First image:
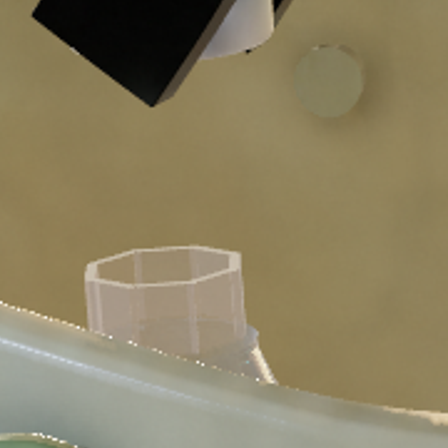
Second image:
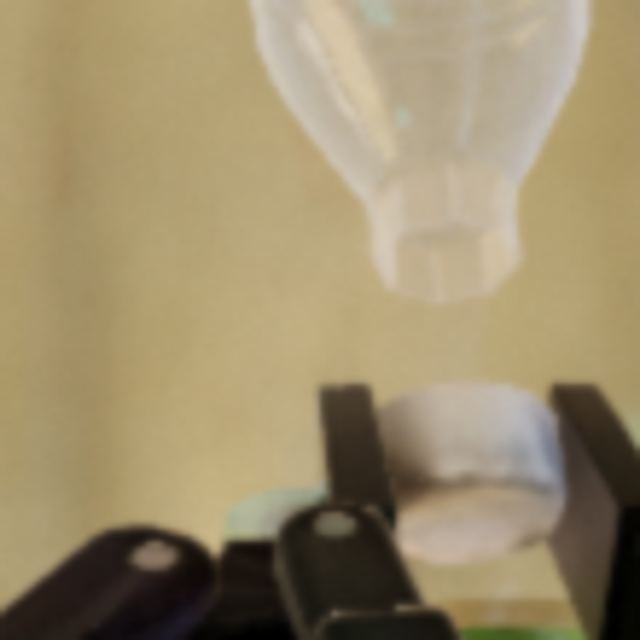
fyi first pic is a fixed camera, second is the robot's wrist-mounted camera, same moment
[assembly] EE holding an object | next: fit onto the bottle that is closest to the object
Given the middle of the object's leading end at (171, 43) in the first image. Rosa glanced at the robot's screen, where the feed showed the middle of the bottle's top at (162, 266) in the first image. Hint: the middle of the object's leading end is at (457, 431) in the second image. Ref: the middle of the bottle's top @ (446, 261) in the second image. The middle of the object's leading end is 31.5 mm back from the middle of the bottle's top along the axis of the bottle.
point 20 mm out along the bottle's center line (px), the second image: (455, 373)
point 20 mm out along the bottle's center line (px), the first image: (151, 126)

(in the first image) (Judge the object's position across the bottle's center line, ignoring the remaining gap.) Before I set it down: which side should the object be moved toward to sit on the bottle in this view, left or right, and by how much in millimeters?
Left, 3.7 millimeters

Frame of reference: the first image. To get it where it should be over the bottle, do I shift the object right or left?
left
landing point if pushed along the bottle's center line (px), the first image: (189, 265)

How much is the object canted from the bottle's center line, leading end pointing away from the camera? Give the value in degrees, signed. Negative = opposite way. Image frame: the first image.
1

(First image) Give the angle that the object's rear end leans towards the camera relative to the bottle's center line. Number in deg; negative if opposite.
1

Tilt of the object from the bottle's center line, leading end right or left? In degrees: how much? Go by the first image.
left, 1°
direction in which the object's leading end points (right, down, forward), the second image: [0.00, -0.84, 0.54]
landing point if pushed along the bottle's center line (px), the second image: (443, 247)
